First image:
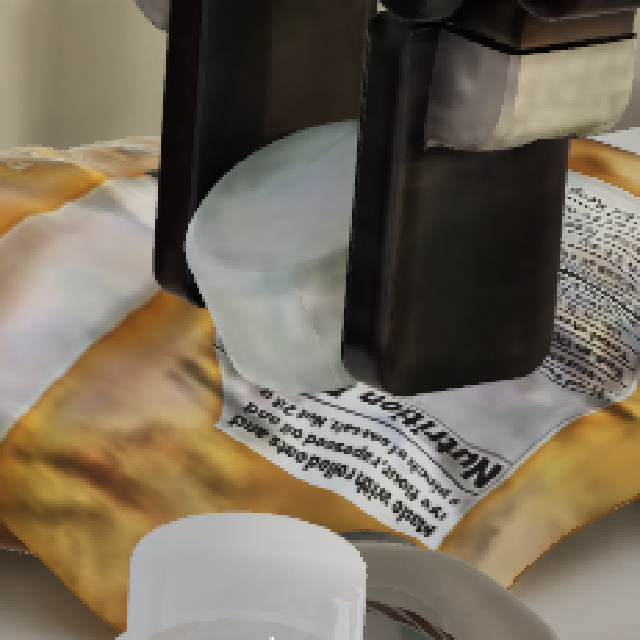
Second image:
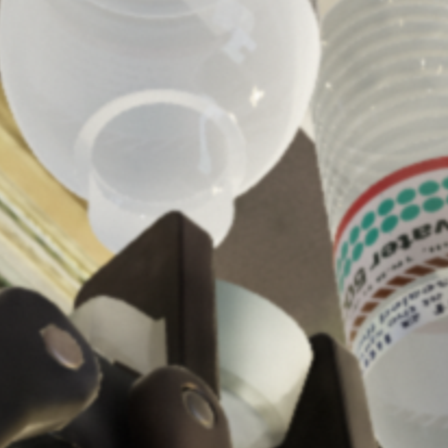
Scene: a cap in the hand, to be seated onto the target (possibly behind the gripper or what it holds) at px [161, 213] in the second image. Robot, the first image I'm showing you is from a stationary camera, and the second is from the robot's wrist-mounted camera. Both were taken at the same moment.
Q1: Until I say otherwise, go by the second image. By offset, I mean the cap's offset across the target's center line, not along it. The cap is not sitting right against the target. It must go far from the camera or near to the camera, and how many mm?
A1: Far from the camera, by 3 mm.

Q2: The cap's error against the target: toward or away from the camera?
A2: Toward

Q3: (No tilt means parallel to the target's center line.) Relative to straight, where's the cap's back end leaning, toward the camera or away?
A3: It's leaning away from the camera.

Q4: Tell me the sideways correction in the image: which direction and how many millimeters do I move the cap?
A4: Left, 9 mm

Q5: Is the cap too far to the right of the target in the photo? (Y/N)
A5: Y

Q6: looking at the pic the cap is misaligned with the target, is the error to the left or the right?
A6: to the right

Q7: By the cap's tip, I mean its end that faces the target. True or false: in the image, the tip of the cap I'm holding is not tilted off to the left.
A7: True

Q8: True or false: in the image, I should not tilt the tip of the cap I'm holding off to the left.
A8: False

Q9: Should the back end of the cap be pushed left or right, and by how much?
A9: Right, 22°
